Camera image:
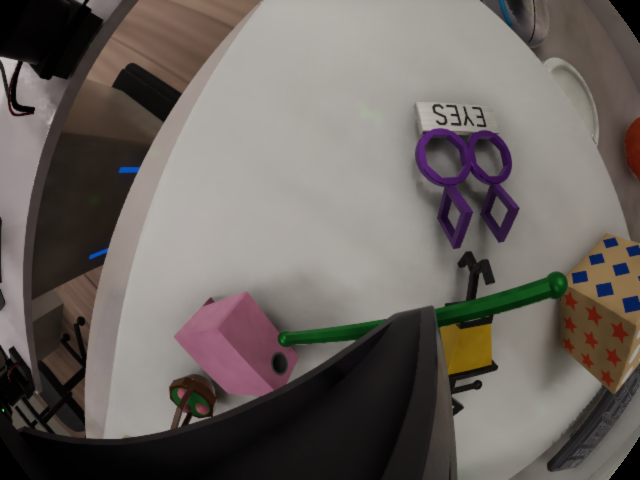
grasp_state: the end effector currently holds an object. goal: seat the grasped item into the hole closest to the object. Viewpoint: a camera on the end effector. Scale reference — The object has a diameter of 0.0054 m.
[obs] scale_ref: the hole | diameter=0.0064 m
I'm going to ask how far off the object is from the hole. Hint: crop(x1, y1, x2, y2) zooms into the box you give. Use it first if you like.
crop(240, 280, 360, 400)
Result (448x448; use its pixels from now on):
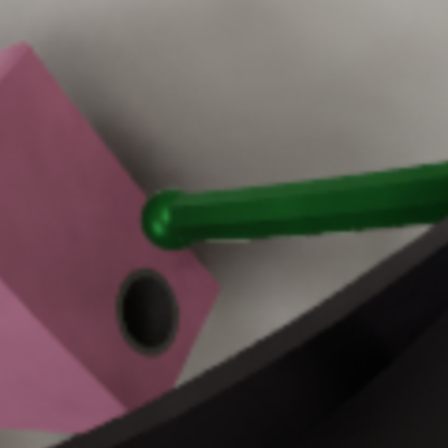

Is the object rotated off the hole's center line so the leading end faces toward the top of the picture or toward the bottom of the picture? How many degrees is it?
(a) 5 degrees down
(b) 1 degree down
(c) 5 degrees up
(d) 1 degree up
c

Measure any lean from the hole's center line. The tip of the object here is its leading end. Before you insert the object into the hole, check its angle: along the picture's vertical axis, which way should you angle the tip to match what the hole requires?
Down

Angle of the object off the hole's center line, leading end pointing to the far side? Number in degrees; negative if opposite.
6

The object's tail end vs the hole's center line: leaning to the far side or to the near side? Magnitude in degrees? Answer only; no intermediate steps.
6 degrees to the near side
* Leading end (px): [151, 221]
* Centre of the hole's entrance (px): [148, 312]
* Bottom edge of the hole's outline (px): [154, 348]
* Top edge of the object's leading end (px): [148, 193]
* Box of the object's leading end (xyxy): [129, 193, 171, 248]
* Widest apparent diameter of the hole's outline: 72 px
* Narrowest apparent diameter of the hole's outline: 50 px
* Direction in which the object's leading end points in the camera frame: [-0.76, 0.30, 0.57]
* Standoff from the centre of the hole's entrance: 3.0 mm
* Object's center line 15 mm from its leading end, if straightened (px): [295, 193]
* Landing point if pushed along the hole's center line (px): [126, 225]
